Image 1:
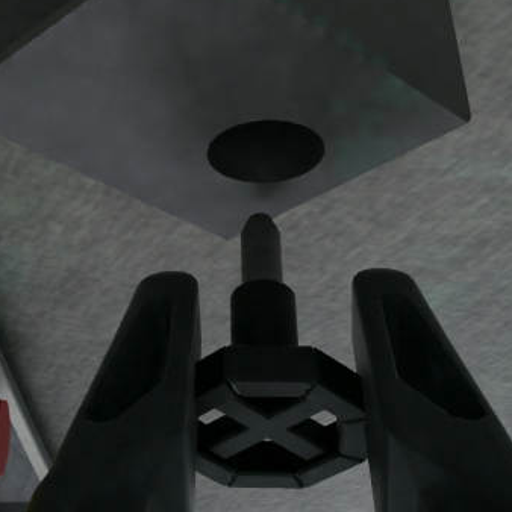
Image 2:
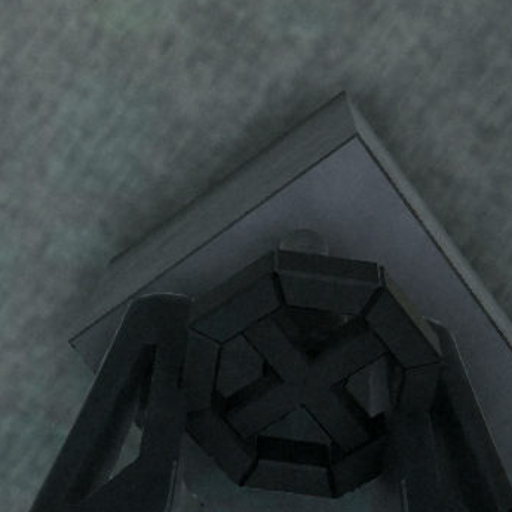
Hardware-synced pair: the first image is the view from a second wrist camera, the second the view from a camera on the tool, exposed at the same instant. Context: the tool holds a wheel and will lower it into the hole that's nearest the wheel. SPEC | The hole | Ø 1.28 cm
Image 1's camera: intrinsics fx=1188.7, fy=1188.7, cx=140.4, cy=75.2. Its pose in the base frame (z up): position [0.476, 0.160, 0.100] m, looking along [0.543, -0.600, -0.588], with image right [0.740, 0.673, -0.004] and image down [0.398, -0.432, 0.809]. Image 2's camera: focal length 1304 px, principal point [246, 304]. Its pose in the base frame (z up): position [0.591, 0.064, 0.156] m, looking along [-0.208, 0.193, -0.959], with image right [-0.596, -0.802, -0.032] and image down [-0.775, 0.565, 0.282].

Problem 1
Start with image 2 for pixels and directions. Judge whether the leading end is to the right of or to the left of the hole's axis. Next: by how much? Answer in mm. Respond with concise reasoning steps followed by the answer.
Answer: Leading end at [303, 239], hole at [283, 326]
Gap along the axis ≈ 2.7 mm
Pushed straight in, it lands at [303, 232]
Its miss has a component of 20.6 px to the right
Scale that way ≈ 10.08 px/mm
Offset = 20.6 / 10.08 = 2.0 mm
Final answer: Right, 2.0 mm
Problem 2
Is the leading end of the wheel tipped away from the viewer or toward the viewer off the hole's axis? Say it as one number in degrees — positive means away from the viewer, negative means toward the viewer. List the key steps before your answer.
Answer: Leading end at [303, 239]
20 mm back along its center line: [305, 342]
If it were straight, that would be at [305, 296]
The difference has a component of 46.5 px away from the viewer
At about 11.64 px/mm, that's 46.5 / 11.64 = 4.0 mm
Its rear end leans asin(4.0 / 20) = 12° that way, so its leading end points toward the viewer
Final answer: -12
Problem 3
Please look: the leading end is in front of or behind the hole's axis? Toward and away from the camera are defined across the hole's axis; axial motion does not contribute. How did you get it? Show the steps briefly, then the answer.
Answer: Image 2: leading end at [303, 239], hole at [283, 326]
Image 1: leading end at [259, 218], hole at [265, 152]
Let g be the gap along the axis, d the offset away from image 2's camera, and s the offset to the right in image 2
s ≈ 2.0 mm
In image 2 it looks -8.4 mm out along the axis: 0.3 g + 0.95 d - 0.02 s = -8.4
In image 1 it looks 7.5 mm out along the axis: 0.85 g - 0.53 d + 0.05 s = 7.5
Solving: g = 2.7 mm, d = -9.6 mm
Final answer: In front
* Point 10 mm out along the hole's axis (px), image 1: [271, 234]
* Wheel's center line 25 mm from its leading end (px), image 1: [267, 412]
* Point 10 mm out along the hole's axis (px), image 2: [282, 358]
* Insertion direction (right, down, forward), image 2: [0.03, -0.28, 0.96]
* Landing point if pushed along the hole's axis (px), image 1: [258, 198]
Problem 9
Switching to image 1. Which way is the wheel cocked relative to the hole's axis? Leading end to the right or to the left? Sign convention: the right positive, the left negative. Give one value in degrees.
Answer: 1
